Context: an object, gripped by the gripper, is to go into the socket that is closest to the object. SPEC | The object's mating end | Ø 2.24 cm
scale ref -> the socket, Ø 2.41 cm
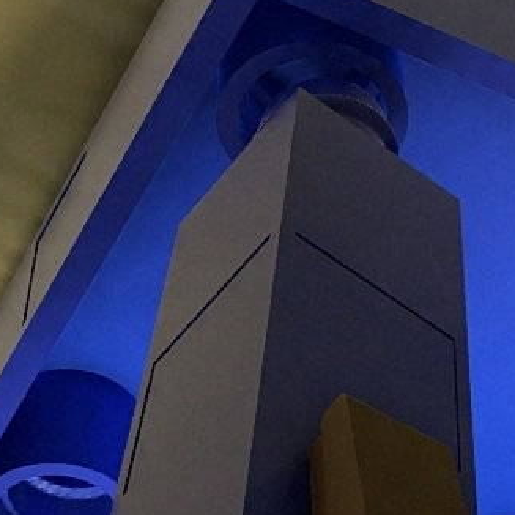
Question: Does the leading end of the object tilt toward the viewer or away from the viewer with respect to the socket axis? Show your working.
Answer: Leading end at (324, 131)
50 mm back along its center line: (307, 309)
If it were straight, that would be at (335, 355)
The difference has a component of 42.9 px toward the viewer
At about 5.35 px/mm, that's 42.9 / 5.35 = 8.0 mm
Its back end leans asin(8.0 / 50) = 9° that way, so its leading end points away from the viewer
=> away

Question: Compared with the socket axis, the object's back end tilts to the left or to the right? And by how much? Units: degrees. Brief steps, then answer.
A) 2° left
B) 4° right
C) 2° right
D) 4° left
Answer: Leading end at (324, 131)
50 mm back along its center line: (307, 309)
If it were straight, that would be at (335, 355)
The difference has a component of 25.3 px to the left
At about 7.46 px/mm, that's 25.3 / 7.46 = 3.4 mm
Its back end leans asin(3.4 / 50) = 4° that way, so its leading end points to the right
=> D

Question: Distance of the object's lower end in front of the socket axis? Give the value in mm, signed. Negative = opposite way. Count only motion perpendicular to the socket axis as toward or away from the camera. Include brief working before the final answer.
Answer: Leading end at (324, 131), socket at (312, 120)
Gap along the axis ≈ 6.1 mm
Pushed straight in, it lands at (323, 108)
Its miss has a component of 11.0 px toward the viewer
Scale that way ≈ 4.91 px/mm
Offset = 11.0 / 4.91 = 2.2 mm
=> 2.2
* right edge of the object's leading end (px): (388, 131)
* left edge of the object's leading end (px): (260, 132)
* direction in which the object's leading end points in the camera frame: [0.04, -0.49, 0.87]
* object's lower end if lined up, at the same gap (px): (313, 143)
